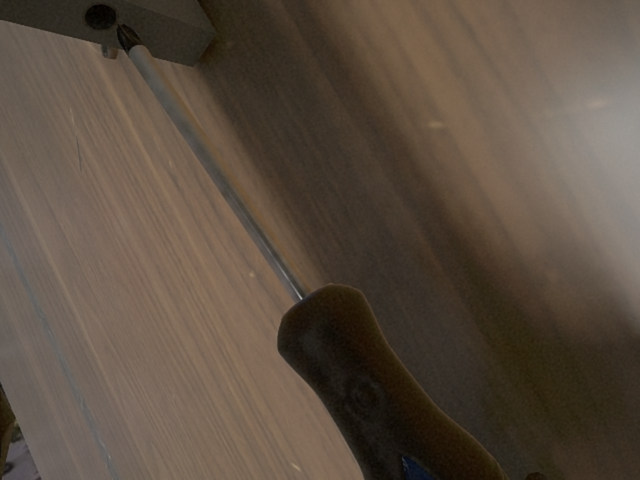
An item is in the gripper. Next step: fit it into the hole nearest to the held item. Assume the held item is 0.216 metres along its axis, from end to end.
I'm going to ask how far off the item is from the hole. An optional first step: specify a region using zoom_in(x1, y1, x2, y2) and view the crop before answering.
zoom_in(70, 0, 190, 120)
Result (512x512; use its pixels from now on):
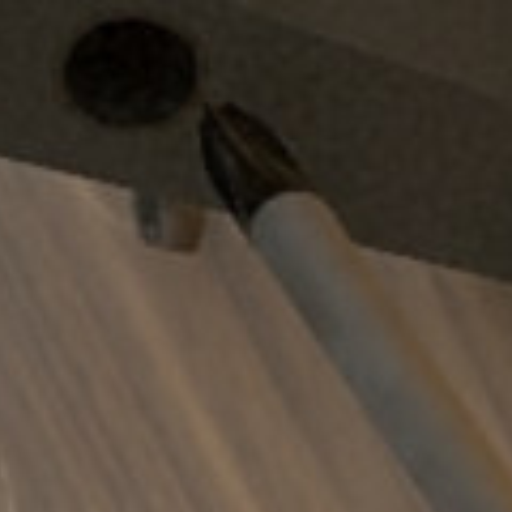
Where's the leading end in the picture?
[214, 114]
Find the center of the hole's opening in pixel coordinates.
[131, 74]
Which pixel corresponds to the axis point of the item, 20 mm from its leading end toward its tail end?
[354, 320]
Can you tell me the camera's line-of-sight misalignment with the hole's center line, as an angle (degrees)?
45
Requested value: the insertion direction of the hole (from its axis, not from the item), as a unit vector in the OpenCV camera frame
[-0.51, -0.85, 0.15]
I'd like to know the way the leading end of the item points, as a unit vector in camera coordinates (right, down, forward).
[-0.57, -0.81, 0.14]
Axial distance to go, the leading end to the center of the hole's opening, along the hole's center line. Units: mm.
5.8 mm
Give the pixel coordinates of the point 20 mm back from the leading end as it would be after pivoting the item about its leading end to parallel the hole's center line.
[337, 330]
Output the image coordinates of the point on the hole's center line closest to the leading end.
[165, 135]
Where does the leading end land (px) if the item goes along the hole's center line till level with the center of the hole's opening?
[180, 53]
